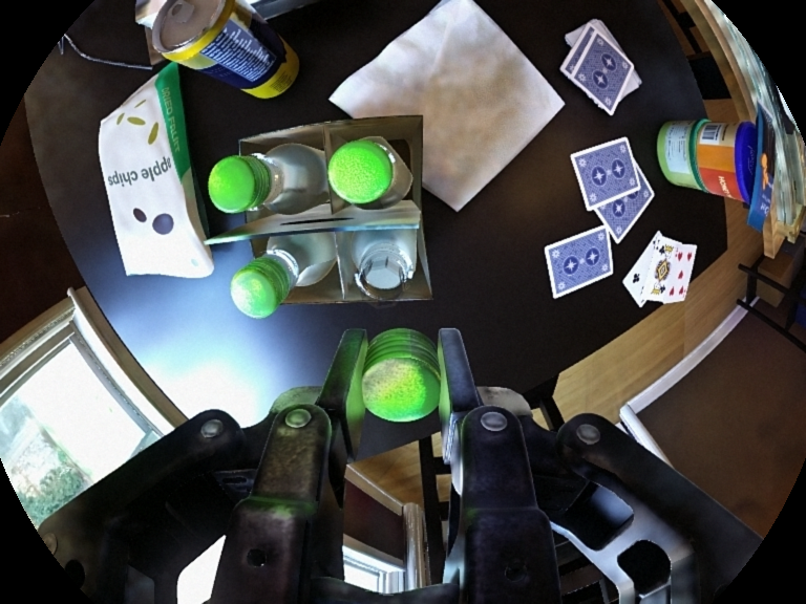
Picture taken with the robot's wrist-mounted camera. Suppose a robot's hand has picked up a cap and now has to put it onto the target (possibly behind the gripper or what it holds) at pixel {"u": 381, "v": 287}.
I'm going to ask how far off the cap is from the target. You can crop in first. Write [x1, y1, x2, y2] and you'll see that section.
[280, 230, 510, 460]
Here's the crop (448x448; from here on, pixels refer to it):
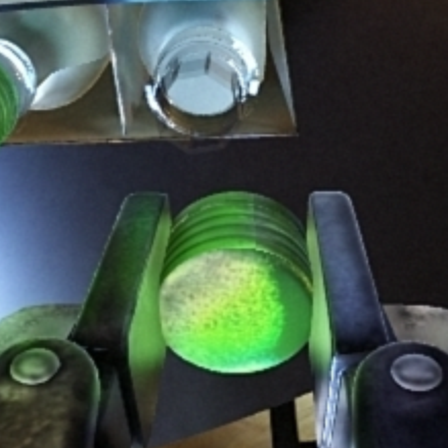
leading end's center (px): [236, 255]
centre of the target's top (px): [198, 112]
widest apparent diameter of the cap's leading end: 146 px
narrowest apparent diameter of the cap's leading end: 121 px
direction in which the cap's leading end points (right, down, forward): [0.00, -0.38, 0.93]
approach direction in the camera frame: [-0.02, -0.41, 0.91]
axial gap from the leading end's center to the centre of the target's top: 35 mm
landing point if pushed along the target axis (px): [234, 166]
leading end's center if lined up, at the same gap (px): [188, 190]
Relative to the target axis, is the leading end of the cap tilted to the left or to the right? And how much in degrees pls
1 degree right
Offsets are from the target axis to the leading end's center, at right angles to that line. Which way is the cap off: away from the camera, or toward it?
away
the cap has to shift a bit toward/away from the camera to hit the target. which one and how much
toward, 13 mm
